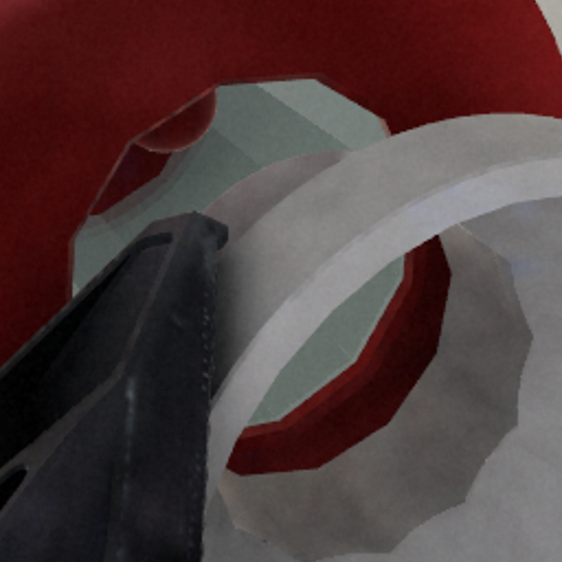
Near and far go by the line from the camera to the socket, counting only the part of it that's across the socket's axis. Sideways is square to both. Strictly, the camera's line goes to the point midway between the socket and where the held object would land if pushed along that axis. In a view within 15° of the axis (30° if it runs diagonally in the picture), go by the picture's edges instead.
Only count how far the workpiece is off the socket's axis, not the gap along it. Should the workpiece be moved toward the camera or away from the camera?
toward the camera
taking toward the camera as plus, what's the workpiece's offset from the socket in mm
-3.7 mm
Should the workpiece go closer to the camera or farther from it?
Closer
